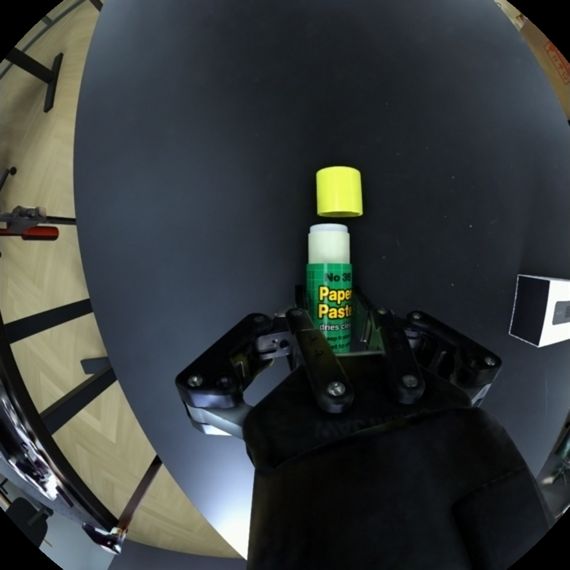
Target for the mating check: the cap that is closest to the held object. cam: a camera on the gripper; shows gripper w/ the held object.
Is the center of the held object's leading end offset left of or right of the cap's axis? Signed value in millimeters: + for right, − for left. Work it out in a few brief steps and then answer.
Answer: Leading end at (328, 226), cap at (340, 214)
Gap along the axis ≈ 8.7 mm
Pushed straight in, it lands at (328, 213)
Its miss has a component of 11.6 px left
Scale that way ≈ 1.5 px/mm
Offset = 11.6 / 1.5 = 7.7 mm
Answer: -7.7
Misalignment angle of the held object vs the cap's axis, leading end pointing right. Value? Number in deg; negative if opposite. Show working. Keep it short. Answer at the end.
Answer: Leading end at (328, 226)
50 mm back along its center line: (328, 302)
If it were straight, that would be at (329, 301)
The difference has a component of 0.1 px right
At about 1.49 px/mm, that's 0.1 / 1.49 = 0.1 mm
Its rear end leans asin(0.1 / 50) = 0° that way
Answer: 0
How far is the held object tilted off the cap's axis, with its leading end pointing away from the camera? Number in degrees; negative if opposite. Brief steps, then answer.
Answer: If it were straight, the held object would be seen about 85° from end-on
It's seen about 79° from end-on
Its rear end leans 85 - 79 = 6° toward the camera, so its leading end points away from the camera
Answer: +6
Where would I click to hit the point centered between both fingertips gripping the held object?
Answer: (326, 298)
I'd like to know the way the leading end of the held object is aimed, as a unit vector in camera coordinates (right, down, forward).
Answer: [0.00, -1.00, -0.05]
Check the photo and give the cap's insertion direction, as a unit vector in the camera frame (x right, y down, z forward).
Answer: [-0.02, -0.99, -0.14]
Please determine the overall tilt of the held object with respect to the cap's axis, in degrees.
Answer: 5°
